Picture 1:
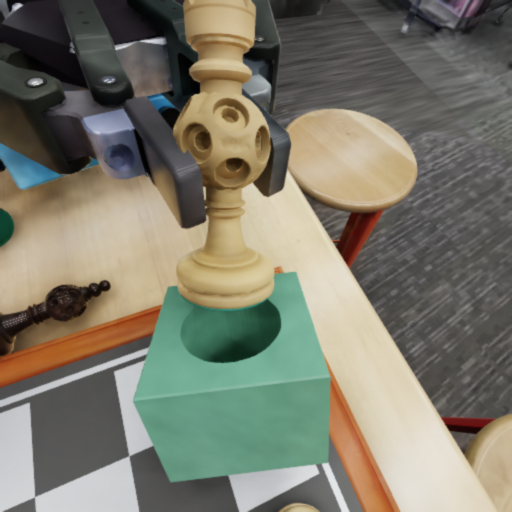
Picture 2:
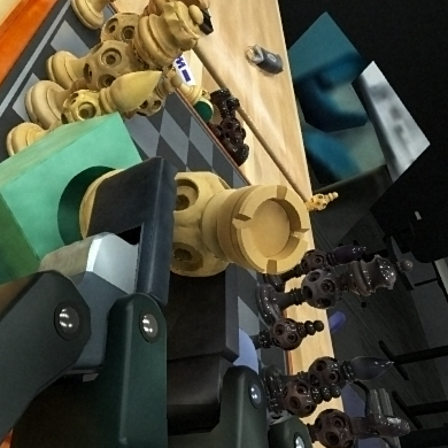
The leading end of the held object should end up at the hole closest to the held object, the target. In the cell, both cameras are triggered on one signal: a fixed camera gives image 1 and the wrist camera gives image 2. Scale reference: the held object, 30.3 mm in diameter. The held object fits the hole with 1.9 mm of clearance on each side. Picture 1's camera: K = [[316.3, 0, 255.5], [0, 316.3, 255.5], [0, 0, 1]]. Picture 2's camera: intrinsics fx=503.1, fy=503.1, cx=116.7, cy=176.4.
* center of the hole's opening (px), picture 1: (231, 323)
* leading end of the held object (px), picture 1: (226, 288)
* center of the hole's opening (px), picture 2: (101, 215)
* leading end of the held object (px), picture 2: (121, 216)
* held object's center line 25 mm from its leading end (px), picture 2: (156, 218)
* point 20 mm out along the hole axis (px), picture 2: (134, 217)
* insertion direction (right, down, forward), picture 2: [-0.55, 0.02, 0.83]
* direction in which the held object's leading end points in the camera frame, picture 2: [-0.38, 0.05, 0.92]
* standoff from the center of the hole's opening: 13.9 mm
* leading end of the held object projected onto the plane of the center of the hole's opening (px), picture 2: (99, 214)
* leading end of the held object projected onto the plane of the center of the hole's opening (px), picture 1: (232, 321)
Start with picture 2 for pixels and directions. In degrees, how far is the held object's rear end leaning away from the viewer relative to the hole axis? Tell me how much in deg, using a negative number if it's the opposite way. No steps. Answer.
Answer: -11.4
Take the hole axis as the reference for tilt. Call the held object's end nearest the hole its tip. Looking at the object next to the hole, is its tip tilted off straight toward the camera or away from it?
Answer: Its tip is tilted off away from the camera.
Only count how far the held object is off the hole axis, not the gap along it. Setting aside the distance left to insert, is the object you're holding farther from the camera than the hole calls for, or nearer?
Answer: Nearer
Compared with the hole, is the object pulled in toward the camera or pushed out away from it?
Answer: Pulled in
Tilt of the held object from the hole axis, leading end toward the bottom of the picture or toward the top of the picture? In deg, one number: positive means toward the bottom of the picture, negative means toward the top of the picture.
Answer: +0.5
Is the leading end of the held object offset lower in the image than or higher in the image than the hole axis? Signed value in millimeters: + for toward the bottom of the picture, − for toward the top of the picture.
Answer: -0.1
